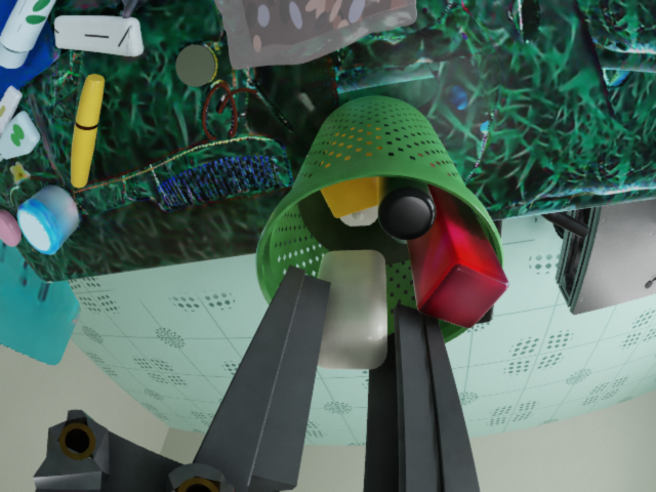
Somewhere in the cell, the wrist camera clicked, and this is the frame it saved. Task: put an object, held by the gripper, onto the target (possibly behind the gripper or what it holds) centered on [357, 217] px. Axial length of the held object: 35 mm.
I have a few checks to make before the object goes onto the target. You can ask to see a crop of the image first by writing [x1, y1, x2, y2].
[240, 190, 480, 430]
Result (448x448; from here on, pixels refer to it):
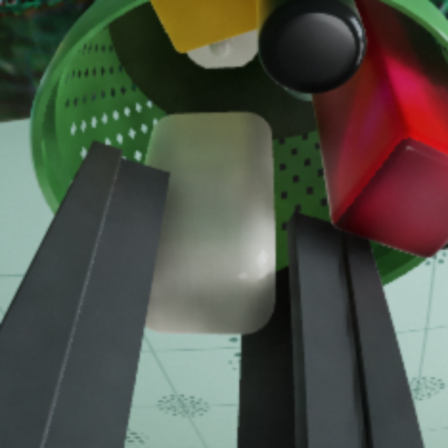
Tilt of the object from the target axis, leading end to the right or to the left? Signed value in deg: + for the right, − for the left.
0
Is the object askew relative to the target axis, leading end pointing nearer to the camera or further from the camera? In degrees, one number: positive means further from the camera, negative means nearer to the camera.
5
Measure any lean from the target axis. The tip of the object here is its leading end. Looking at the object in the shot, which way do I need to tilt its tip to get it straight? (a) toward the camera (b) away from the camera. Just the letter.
a
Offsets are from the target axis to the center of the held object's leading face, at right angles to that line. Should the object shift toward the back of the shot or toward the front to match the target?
Toward the back
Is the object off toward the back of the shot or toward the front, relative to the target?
Toward the front
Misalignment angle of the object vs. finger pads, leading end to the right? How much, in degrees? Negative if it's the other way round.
0
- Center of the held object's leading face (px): [213, 157]
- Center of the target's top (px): [220, 51]
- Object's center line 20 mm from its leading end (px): [206, 234]
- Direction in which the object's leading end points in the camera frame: [0.11, -0.55, 0.83]
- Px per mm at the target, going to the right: 4.0
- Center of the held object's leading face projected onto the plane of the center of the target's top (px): [223, 24]
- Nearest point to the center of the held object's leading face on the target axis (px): [209, 187]
